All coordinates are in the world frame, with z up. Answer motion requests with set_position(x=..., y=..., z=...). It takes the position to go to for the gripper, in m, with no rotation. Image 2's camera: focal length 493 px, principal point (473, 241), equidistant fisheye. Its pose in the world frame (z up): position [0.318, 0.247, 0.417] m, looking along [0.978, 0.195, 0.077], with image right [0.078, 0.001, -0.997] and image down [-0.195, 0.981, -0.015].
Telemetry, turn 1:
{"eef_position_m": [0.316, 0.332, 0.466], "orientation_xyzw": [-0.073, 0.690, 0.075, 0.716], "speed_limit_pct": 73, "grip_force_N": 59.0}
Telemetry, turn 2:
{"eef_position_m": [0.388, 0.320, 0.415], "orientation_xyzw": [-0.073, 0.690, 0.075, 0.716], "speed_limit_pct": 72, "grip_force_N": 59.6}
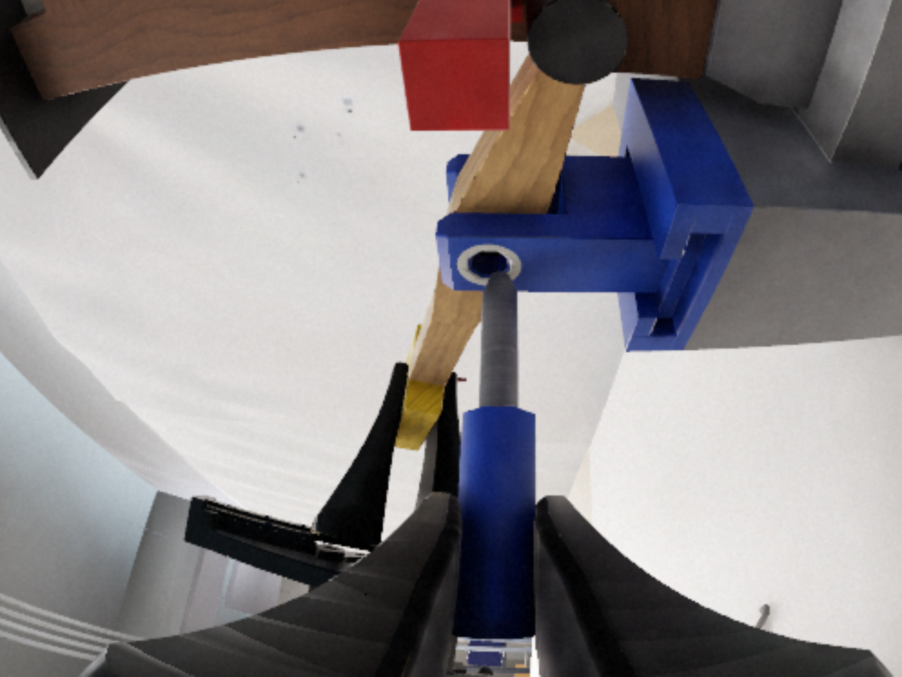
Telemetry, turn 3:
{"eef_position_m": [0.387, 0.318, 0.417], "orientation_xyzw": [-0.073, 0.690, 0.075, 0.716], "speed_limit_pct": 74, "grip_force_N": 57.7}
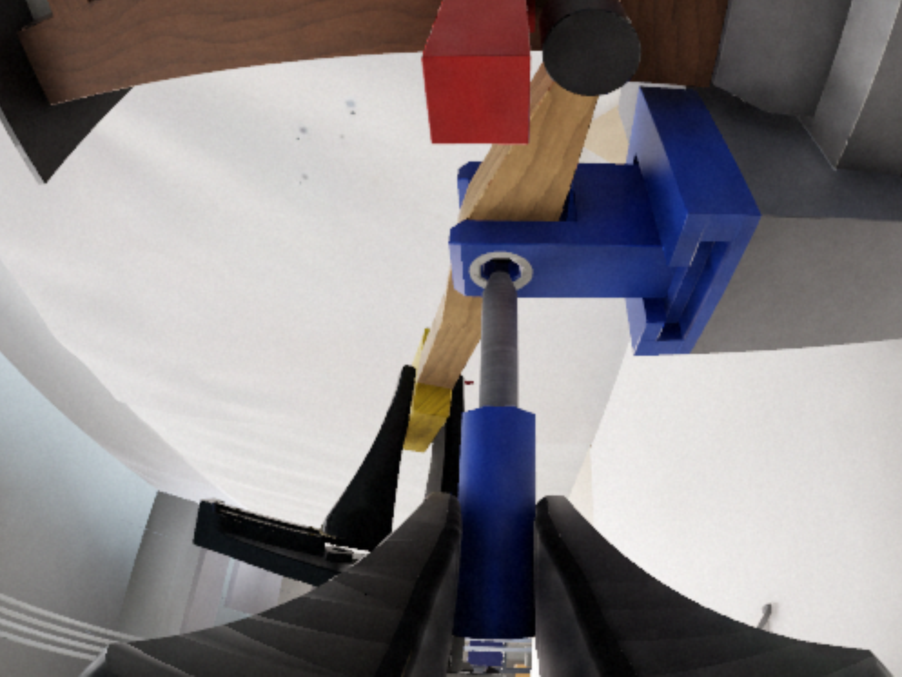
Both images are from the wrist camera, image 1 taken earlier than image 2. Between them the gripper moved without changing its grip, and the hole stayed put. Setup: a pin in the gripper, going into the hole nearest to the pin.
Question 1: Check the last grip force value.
57.7 N
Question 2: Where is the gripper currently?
[0.387, 0.318, 0.417]
